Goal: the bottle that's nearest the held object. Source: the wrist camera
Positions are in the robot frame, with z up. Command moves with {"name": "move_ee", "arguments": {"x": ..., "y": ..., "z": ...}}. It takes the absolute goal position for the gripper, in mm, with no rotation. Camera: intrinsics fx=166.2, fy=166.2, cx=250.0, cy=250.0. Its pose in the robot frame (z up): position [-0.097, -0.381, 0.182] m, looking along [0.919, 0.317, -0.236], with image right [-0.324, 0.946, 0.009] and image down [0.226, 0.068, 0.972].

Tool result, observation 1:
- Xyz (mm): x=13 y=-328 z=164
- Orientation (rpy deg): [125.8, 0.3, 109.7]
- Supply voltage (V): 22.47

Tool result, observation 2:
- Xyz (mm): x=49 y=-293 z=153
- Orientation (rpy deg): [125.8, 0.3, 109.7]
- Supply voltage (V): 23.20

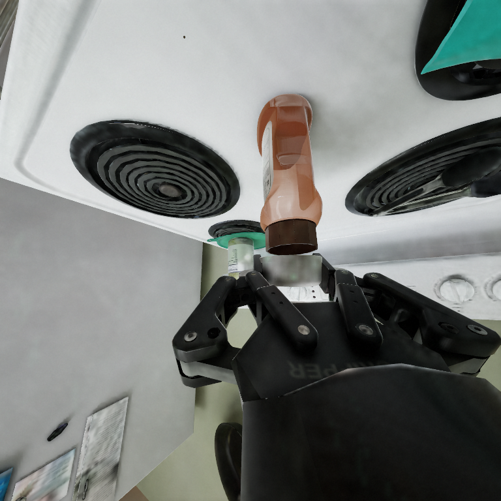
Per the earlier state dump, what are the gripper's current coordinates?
x=49 y=-293 z=153
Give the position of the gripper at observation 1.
x=13 y=-328 z=164
